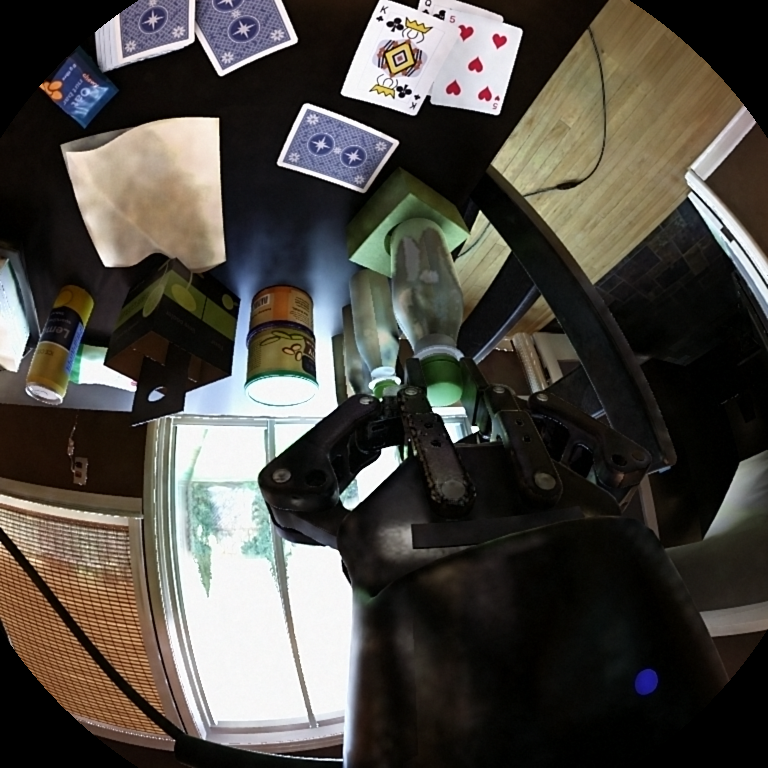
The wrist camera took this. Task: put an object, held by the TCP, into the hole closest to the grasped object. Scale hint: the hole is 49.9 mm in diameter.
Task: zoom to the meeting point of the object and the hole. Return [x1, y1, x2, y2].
[280, 110, 600, 430]
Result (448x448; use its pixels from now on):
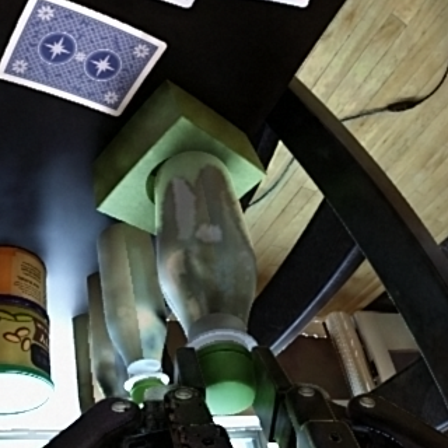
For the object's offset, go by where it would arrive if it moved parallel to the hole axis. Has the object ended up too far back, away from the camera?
No
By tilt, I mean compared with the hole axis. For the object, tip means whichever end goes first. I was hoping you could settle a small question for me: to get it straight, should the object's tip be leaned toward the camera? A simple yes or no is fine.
Yes
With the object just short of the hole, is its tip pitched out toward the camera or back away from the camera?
Back away from the camera
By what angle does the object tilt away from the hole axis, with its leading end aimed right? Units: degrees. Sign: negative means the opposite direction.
+4
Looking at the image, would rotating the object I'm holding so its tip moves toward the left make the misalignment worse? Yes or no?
No
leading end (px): x=193, y=185
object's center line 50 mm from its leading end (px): x=200, y=227
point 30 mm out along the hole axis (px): x=193, y=214
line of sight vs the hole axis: 41°
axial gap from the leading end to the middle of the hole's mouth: 7.4 mm
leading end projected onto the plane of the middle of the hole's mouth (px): x=190, y=178
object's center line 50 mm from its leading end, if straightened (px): x=211, y=240
